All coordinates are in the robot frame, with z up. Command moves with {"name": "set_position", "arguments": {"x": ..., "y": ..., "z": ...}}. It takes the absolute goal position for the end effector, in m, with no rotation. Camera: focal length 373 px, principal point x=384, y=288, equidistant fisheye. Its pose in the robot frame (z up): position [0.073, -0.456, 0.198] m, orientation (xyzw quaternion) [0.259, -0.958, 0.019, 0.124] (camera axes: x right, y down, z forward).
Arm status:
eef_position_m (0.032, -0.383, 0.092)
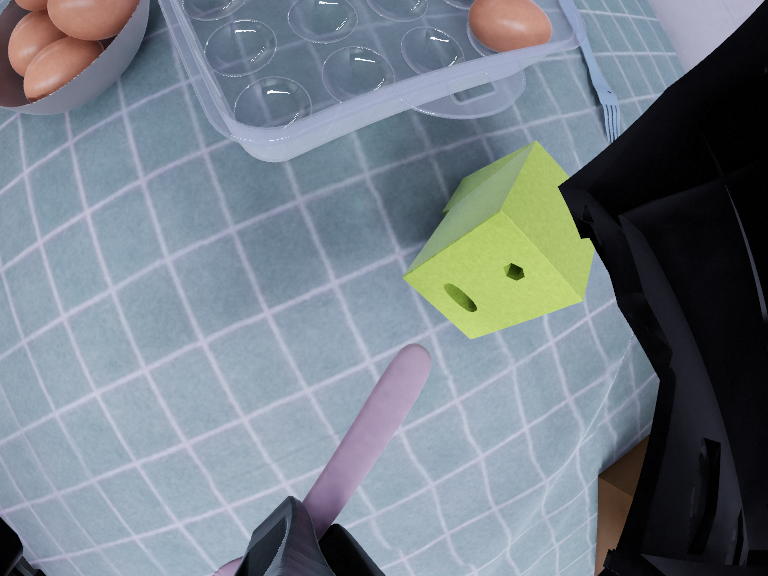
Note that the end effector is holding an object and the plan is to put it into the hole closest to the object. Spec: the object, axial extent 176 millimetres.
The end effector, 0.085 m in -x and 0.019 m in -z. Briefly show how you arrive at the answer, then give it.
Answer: Now at (0.032, -0.383, 0.092)
Move by (-0.085, 0.000, -0.019)
x: 0.032 - 0.085 = -0.053
y: -0.383 + 0.000 = -0.383
z: 0.092 - 0.019 = 0.073
So: {"name": "set_position", "arguments": {"x": -0.053, "y": -0.383, "z": 0.073}}
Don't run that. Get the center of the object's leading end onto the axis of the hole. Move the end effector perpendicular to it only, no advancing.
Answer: {"name": "set_position", "arguments": {"x": 0.029, "y": -0.383, "z": 0.093}}
